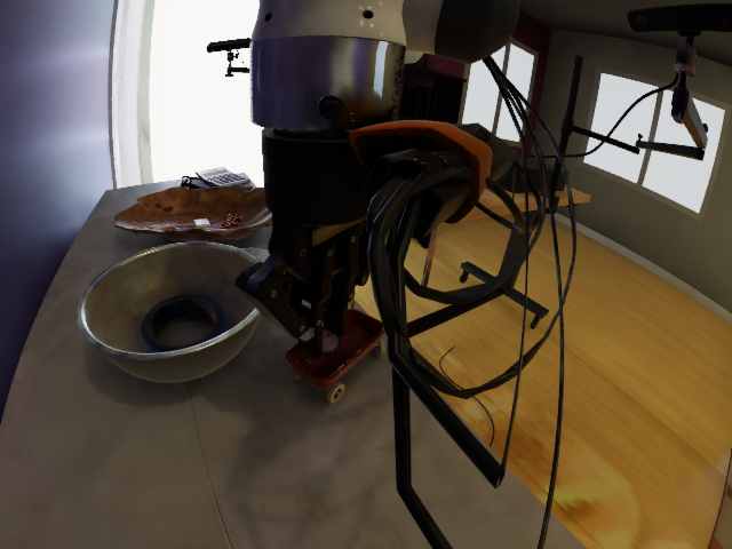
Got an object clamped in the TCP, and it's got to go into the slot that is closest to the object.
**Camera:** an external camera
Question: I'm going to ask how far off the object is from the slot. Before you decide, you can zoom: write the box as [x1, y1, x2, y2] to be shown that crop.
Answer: [200, 240, 420, 460]
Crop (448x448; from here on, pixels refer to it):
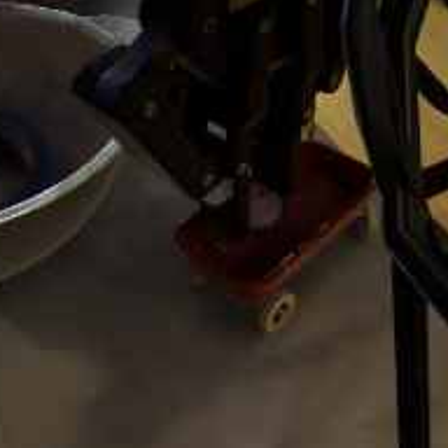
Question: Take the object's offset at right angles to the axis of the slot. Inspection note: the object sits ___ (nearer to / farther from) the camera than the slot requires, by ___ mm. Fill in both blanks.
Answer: Nearer to, 11.0 mm
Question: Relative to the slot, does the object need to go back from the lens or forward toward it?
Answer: Back from the lens, 11.0 mm.
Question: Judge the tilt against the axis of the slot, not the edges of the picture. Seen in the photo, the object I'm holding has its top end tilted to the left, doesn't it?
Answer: Yes
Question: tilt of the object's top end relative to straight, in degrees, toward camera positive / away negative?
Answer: +4°
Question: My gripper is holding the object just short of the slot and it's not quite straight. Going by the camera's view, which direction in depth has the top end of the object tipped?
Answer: Toward the camera
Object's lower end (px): (250, 206)
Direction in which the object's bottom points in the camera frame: [-0.05, 0.83, 0.56]
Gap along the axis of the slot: 6.4 mm
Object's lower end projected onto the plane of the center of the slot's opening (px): (249, 217)
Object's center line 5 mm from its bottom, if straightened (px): (250, 197)
